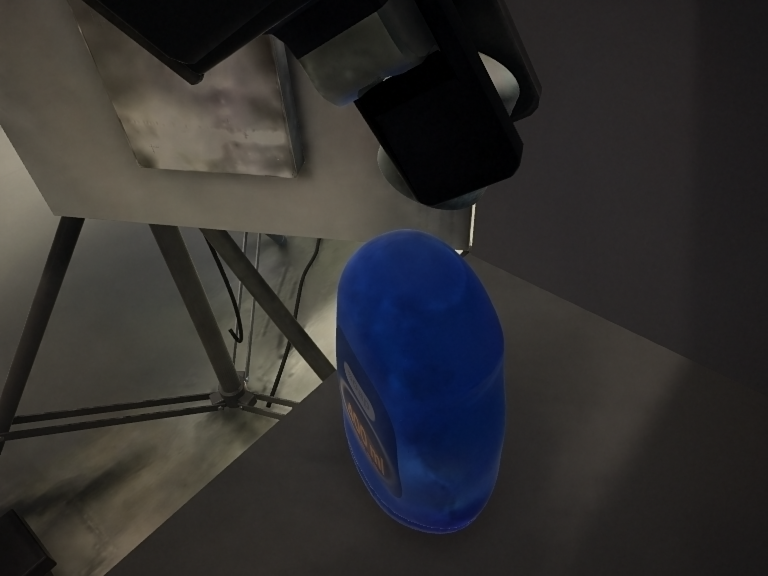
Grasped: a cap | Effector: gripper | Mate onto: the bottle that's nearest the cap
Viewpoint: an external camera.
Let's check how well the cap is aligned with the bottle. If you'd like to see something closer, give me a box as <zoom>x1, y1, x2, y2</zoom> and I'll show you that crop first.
<zoom>340, 100, 550, 310</zoom>
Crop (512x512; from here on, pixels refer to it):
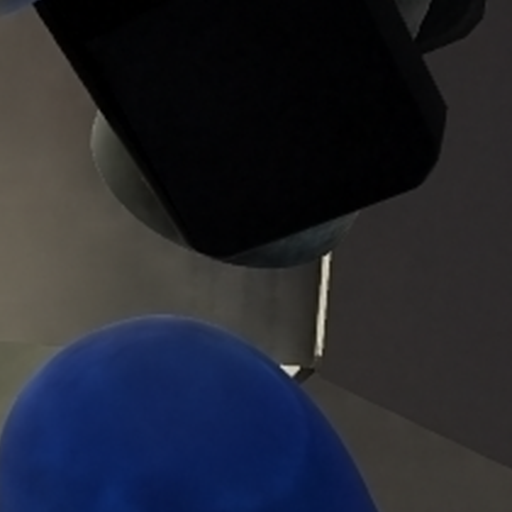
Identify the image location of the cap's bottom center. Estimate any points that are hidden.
[222, 174]
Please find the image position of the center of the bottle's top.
[174, 373]
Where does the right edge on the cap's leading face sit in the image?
[349, 208]
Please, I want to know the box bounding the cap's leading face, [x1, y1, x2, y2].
[90, 87, 350, 271]
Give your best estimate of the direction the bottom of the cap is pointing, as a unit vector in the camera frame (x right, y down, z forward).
[-0.28, 0.62, 0.74]
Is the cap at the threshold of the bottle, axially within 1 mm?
no
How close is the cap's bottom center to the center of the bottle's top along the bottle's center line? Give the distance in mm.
27.0 mm
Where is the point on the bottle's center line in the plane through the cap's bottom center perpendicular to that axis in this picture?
[171, 160]
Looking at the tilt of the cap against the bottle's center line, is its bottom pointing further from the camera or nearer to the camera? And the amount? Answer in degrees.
further, 3°
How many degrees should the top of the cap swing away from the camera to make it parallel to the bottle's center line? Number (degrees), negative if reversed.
3
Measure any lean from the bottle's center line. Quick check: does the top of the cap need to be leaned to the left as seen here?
Yes.
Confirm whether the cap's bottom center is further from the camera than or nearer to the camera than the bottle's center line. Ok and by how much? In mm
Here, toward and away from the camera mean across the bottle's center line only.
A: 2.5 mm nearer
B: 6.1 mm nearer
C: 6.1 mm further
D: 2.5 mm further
A
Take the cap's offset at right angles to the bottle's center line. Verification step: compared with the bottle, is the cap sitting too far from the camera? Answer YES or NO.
NO
